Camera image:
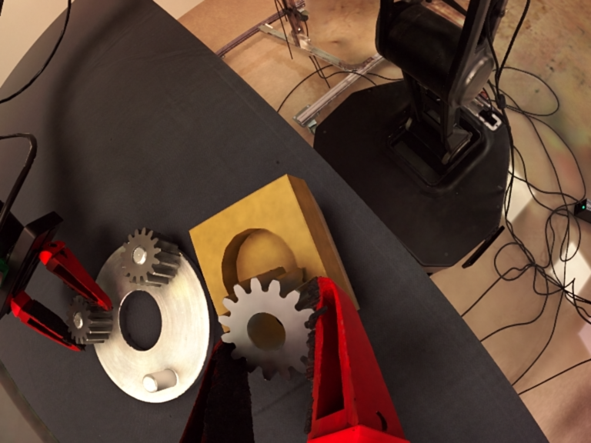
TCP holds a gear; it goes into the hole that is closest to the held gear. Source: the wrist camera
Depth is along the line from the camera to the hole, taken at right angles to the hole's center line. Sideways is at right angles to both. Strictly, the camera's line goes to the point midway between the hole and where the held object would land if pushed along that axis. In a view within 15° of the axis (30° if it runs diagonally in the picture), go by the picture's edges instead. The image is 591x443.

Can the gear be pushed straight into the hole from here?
Not yet. Swing the gear's rear end 3.1° toward the top of the picture and 3.8° further from the camera, pivoting on its leading end. Shift the gear 0.023 m toward the top of the picture and 0.011 m further from the camera. Then slide it straight in.
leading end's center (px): (290, 312)
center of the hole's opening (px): (257, 273)
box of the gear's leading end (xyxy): [247, 266, 336, 355]
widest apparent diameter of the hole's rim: 90 px
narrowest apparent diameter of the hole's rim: 76 px
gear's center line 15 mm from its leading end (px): (276, 323)
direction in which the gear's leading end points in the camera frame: [0.34, -0.01, 0.94]
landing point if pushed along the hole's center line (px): (295, 310)
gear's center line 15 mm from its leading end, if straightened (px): (273, 322)
